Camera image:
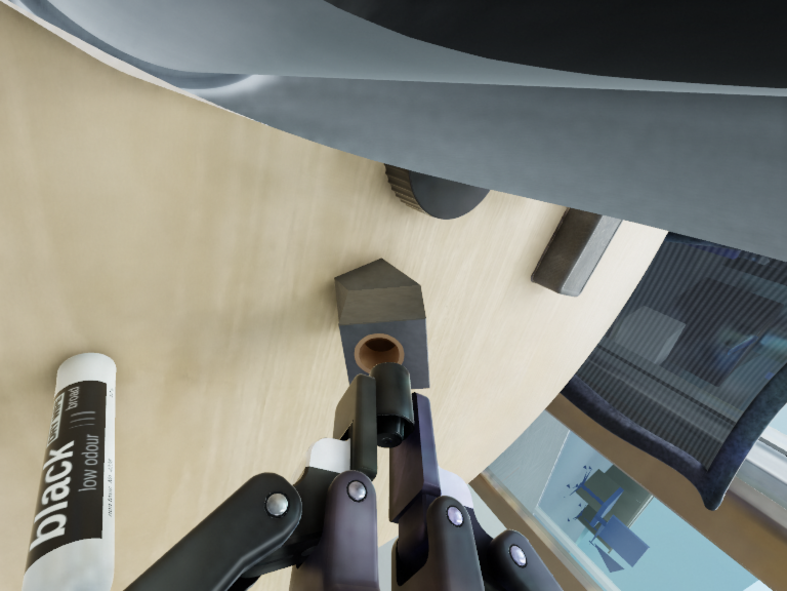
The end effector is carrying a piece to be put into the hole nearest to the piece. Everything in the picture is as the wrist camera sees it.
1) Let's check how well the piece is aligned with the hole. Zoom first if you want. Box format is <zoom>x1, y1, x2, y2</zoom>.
<zoom>250, 270, 470, 490</zoom>
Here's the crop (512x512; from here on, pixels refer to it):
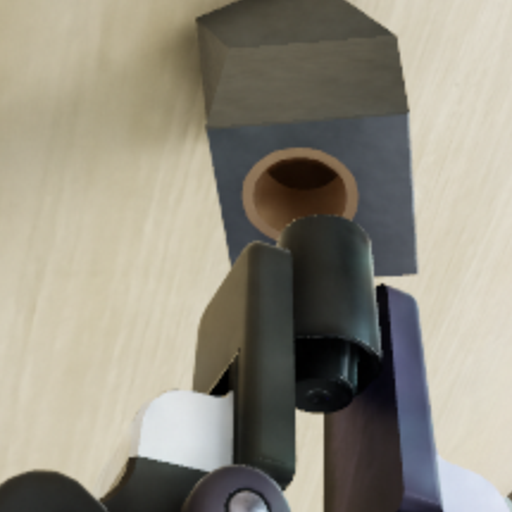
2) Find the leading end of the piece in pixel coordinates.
(324, 244)
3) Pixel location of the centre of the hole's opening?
(300, 197)
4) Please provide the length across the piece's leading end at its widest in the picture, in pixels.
94
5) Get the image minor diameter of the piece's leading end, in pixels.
61
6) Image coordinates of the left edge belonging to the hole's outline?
(252, 195)
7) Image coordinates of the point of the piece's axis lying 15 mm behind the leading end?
(321, 322)
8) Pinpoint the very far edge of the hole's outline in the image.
(298, 236)
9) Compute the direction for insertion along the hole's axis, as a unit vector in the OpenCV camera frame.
[0.01, -0.42, 0.91]
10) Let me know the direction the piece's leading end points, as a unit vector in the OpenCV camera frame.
[0.02, -0.61, 0.79]
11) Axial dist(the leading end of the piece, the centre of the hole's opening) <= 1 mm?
No
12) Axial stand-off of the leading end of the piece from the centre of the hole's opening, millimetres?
20.9 mm
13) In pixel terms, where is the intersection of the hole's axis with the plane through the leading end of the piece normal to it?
(294, 268)
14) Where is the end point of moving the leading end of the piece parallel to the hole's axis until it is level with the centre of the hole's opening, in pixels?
(325, 175)
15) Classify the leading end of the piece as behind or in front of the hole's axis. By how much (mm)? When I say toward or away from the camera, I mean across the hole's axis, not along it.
5.4 mm in front
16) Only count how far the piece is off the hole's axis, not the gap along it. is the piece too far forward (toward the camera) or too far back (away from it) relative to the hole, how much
too far forward, 5.4 mm
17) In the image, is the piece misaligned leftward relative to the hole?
No
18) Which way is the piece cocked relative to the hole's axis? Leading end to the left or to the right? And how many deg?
0°
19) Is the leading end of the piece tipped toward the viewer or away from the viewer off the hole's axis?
Toward
